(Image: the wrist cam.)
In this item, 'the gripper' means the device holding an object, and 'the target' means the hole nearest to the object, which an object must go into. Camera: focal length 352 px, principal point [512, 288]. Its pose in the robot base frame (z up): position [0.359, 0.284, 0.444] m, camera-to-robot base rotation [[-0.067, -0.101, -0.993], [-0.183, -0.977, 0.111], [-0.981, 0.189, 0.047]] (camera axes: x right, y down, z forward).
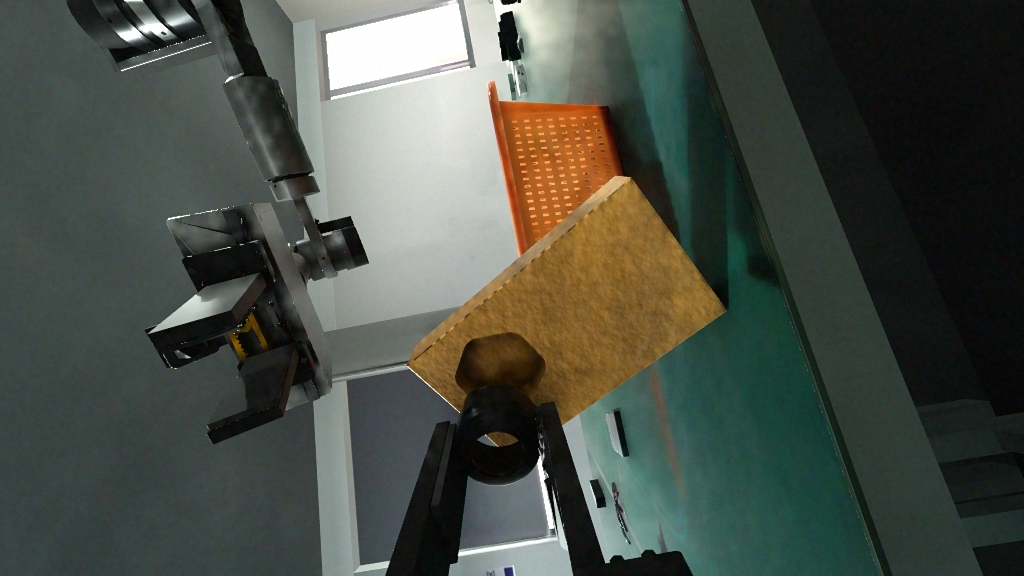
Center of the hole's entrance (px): [500, 372]
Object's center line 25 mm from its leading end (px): [497, 453]
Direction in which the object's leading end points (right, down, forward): [-0.02, -0.27, 0.96]
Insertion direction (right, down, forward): [-0.02, -0.33, 0.94]
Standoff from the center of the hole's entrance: 9.1 mm
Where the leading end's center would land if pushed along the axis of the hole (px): [498, 405]
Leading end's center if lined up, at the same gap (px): [500, 382]
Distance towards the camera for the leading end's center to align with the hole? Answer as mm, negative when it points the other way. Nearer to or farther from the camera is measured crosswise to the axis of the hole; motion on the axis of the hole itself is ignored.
20.1
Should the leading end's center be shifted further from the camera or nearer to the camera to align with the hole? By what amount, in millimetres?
Nearer, 20.1 mm
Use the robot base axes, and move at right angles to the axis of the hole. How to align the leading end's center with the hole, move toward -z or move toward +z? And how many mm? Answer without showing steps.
-z, 4.8 mm
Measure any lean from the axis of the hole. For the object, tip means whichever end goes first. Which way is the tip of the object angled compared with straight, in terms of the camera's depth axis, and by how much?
Away from the camera, 4°
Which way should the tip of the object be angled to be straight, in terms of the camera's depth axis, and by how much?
Toward the camera, 4°
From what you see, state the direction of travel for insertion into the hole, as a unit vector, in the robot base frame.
[-0.90, 0.43, 0.00]
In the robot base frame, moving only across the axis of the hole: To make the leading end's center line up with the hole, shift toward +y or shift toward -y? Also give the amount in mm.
+y, 17.6 mm
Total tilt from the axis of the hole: 4 degrees
